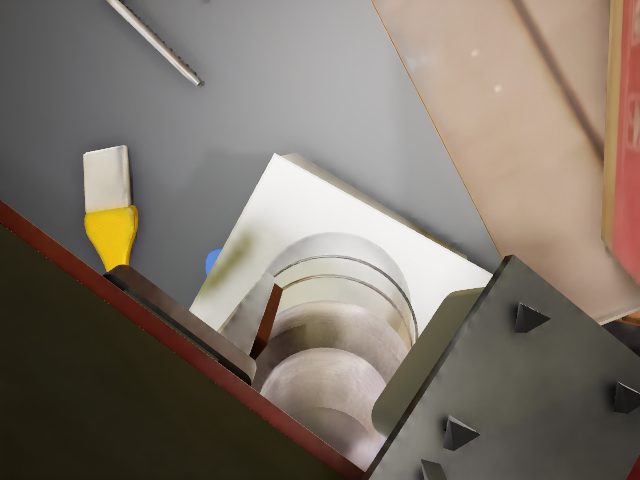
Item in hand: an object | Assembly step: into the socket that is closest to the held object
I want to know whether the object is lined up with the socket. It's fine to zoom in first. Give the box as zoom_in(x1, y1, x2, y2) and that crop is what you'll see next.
zoom_in(250, 160, 550, 460)
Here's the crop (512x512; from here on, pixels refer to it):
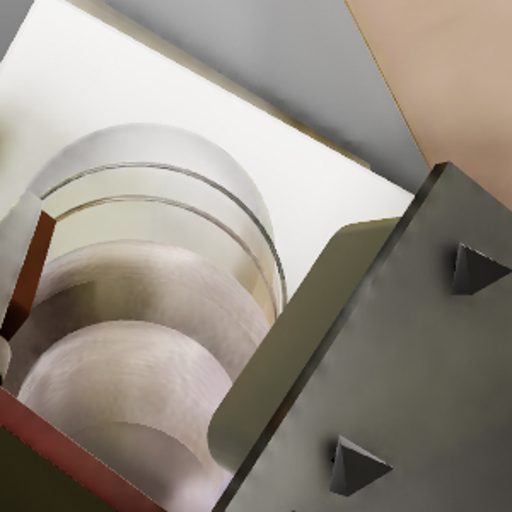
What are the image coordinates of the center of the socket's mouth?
(142, 257)
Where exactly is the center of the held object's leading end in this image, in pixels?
(138, 302)
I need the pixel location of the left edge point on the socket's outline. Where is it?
(6, 258)
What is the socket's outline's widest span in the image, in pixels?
270 px
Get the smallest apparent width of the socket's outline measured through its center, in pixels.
264 px
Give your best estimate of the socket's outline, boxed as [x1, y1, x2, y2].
[6, 122, 275, 388]
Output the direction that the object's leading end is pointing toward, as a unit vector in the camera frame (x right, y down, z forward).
[0.05, -0.22, 0.97]
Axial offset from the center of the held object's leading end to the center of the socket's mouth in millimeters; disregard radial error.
Hard to tell when looking along the axis: about 6 to 29 mm. A side view would help.
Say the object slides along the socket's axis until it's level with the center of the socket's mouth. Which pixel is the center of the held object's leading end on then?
(129, 274)
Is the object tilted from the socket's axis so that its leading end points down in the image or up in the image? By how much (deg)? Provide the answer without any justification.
up, 8°
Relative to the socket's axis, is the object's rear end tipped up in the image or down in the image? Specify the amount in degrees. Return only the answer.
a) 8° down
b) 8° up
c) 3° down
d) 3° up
a
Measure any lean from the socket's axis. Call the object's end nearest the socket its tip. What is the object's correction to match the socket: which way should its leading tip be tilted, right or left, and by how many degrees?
Left, 6 degrees
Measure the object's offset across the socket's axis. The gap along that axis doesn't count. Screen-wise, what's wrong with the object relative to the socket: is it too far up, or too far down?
It's too far down on the screen.
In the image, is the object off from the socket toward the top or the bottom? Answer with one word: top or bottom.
bottom
